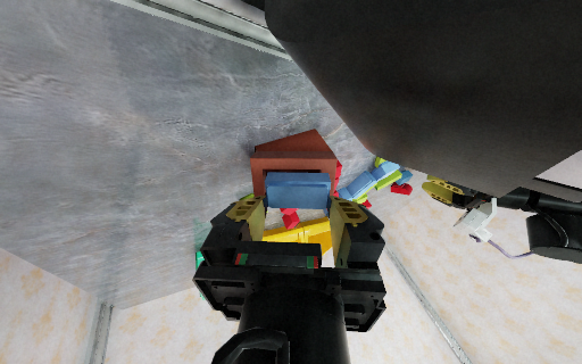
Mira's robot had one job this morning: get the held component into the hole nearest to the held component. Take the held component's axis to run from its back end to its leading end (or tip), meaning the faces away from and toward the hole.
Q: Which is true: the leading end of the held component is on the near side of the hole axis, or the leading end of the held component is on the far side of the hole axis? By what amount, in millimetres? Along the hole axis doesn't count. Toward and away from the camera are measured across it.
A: 0 mm
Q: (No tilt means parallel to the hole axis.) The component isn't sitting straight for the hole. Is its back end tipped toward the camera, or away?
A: Away
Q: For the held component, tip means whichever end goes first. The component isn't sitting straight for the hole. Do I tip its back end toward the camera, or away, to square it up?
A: Toward
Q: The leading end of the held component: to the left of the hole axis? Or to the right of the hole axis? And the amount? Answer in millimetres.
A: Right, 7 mm
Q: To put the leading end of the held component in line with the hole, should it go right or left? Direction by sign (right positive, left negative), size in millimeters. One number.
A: -7
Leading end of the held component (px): x=297, y=185
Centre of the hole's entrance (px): x=291, y=182
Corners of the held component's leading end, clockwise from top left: x=267, y=172, x=328, y=172, x=326, y=197, x=270, y=196
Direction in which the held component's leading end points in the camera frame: [0.06, -0.50, 0.87]
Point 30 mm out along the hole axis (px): x=290, y=195
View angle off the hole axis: 25 degrees
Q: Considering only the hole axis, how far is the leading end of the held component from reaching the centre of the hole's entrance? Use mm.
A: Unclear from this far: probably 0 to 14 mm. A closer look would settle it.
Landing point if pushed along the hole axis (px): x=297, y=183
